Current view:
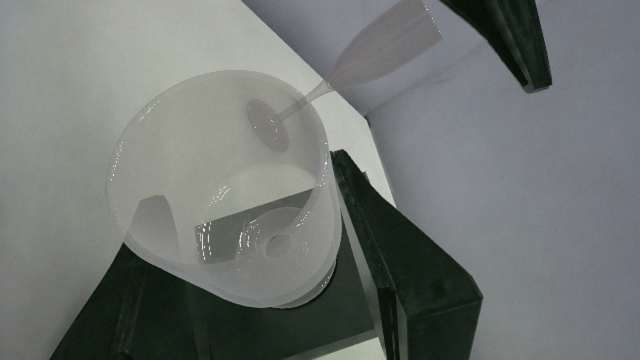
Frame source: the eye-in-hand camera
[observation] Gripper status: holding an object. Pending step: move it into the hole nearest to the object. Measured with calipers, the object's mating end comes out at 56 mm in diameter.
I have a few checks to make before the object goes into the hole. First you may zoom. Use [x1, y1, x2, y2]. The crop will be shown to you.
[200, 70, 480, 350]
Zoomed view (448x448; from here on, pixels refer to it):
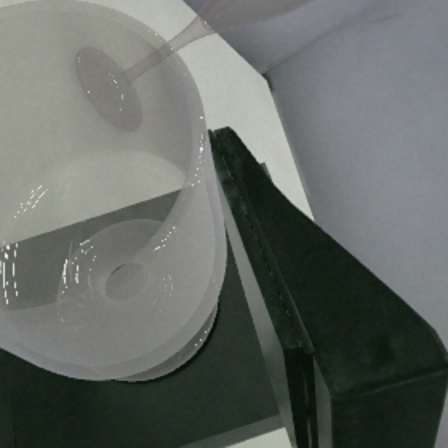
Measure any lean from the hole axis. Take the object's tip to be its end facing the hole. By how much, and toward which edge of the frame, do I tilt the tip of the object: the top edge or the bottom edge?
3° toward the bottom edge
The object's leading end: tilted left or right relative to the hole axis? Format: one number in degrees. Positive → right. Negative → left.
-2
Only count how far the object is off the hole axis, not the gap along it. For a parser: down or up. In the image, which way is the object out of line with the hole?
down
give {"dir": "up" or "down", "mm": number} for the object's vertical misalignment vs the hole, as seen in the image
{"dir": "down", "mm": 3.0}
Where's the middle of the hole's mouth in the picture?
(142, 304)
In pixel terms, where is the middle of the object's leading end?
(138, 297)
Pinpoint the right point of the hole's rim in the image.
(219, 300)
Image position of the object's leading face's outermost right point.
(218, 294)
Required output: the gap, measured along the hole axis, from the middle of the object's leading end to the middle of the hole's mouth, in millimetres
16.7
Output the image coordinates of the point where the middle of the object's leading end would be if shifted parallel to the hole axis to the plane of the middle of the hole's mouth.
(147, 312)
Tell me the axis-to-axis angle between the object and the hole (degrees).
4
